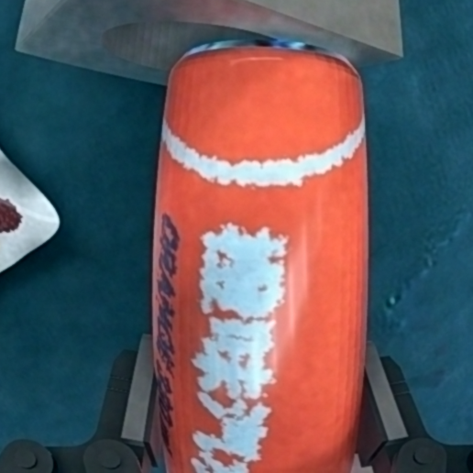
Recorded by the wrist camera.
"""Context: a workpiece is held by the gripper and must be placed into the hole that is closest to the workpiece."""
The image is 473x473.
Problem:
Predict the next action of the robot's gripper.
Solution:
Tilt the workpiece's tail end 2° away from the camera, pivoting on its leading end. Shift the workpiece 20 mm left. Then guide it straight in.
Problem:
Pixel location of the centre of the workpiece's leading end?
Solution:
[266, 66]
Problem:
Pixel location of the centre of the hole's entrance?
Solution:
[197, 54]
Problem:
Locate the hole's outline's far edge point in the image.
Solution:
[203, 74]
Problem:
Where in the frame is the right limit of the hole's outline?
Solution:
[295, 60]
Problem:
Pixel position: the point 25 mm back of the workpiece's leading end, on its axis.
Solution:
[263, 153]
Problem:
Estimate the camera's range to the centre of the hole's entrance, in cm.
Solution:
12.1 cm
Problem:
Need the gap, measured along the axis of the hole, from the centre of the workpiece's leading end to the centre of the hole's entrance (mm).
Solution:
2
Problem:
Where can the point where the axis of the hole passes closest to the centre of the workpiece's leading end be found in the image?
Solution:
[197, 62]
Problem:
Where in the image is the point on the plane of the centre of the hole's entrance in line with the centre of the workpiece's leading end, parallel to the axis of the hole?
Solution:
[266, 59]
